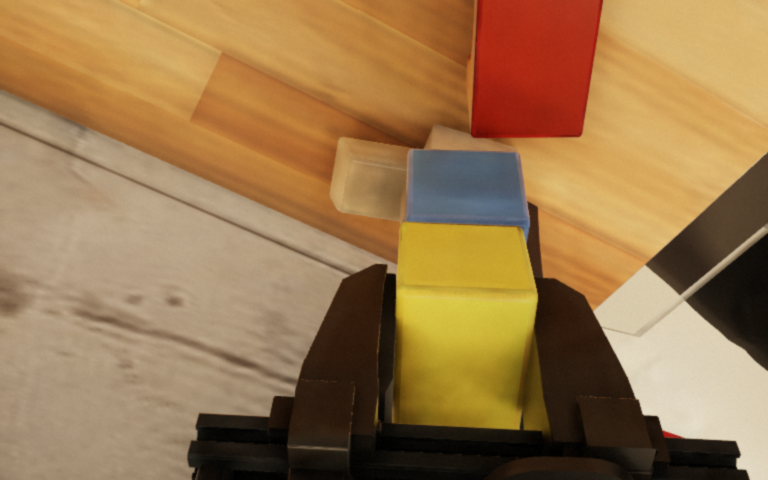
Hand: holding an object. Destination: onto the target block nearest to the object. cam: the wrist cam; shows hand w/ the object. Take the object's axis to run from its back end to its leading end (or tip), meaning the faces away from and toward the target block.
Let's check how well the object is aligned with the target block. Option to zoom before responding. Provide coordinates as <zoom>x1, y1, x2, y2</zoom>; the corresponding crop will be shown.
<zoom>250, 90, 640, 480</zoom>
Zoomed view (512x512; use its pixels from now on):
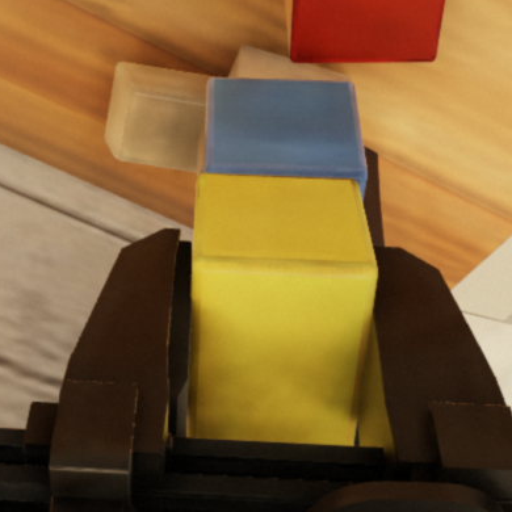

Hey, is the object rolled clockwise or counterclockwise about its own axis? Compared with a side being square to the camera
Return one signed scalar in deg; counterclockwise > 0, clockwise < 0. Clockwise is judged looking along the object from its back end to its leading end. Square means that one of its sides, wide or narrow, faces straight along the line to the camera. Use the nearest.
-6

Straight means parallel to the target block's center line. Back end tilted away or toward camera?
toward

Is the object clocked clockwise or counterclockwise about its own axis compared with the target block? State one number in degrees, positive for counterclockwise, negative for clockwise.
1

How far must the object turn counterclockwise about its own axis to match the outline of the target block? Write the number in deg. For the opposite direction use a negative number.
-1

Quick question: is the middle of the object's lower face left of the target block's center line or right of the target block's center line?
Left

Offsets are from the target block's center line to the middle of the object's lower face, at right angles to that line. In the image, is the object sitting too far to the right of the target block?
No
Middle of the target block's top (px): [274, 291]
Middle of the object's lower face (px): [266, 311]
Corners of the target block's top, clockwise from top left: [206, 167], [372, 174], [330, 392], [194, 386]
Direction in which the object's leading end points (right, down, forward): [0.04, -0.51, 0.86]
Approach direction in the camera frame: [0.03, -0.66, 0.75]
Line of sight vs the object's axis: 37°
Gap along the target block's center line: 5 mm
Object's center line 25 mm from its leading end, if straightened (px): [271, 420]
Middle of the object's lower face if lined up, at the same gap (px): [275, 312]
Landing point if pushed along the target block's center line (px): [265, 290]
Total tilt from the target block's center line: 11°
